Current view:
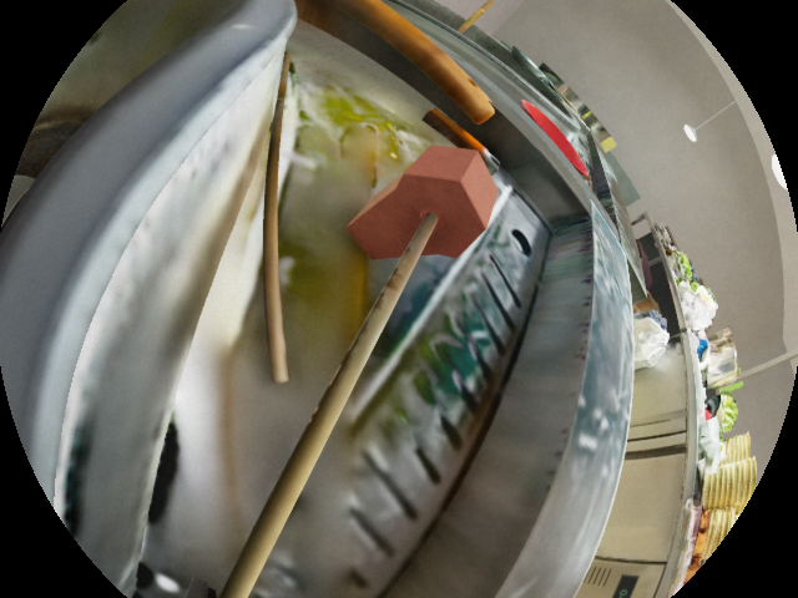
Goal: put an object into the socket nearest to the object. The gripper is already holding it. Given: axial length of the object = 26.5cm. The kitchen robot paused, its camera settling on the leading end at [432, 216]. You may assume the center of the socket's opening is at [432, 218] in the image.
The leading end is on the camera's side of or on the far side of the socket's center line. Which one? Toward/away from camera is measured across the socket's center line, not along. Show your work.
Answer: Leading end at [432, 216], socket at [432, 218]
Gap along the axis ≈ 0.5 mm
Pushed straight in, it lands at [433, 215]
Its miss has a component of 3.3 px towards the camera
Scale that way ≈ 2.15 px/mm
Offset = 3.3 / 2.15 = 1.5 mm
=> camera's side
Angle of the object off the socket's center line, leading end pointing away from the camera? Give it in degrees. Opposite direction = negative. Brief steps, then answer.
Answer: Leading end at [432, 216]
50 mm back along its center line: [369, 332]
If it were straight, that would be at [365, 329]
The difference has a component of 0.9 px away from the camera
At about 1.66 px/mm, that's 0.9 / 1.66 = 0.5 mm
Its back end leans asin(0.5 / 50) = 1° that way, so its leading end points towards the camera
=> -1
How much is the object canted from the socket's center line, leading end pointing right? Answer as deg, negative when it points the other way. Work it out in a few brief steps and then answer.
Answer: Leading end at [432, 216]
50 mm back along its center line: [369, 332]
If it were straight, that would be at [365, 329]
The difference has a component of 4.7 px right
At about 4.07 px/mm, that's 4.7 / 4.07 = 1.2 mm
Its back end leans asin(1.2 / 50) = 1° that way, so its leading end points left
=> -1
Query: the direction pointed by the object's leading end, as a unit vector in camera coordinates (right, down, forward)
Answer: [0.38, -0.75, 0.54]
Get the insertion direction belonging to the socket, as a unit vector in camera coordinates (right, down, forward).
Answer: [0.40, -0.74, 0.55]
